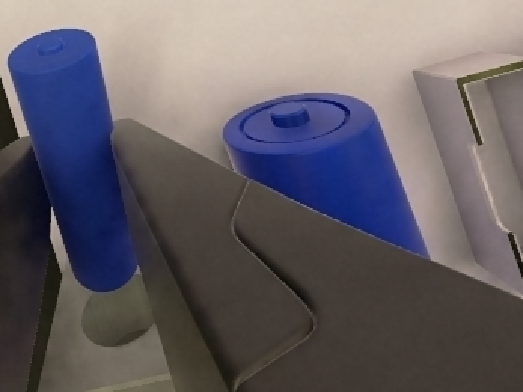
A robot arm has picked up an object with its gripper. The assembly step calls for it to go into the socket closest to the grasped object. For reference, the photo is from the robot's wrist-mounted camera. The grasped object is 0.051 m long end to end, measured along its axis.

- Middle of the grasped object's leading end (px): [105, 256]
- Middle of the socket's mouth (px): [120, 306]
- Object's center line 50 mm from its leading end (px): [49, 46]
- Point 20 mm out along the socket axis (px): [90, 214]
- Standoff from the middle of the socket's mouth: 11 mm
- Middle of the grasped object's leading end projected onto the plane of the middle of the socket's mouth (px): [121, 305]
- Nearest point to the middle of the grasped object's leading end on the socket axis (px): [104, 257]
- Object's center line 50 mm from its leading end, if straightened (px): [29, 29]
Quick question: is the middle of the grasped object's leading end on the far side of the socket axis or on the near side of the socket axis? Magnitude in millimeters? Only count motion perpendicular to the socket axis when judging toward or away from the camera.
0 mm
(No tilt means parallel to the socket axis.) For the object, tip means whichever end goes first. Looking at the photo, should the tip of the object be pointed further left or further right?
It should be pointed further right.
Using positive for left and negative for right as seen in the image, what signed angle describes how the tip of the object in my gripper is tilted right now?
2°
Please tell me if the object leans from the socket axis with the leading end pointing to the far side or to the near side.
Far side
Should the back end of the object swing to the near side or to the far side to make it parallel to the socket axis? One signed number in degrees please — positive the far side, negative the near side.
+23
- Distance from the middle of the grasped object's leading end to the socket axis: 0 mm
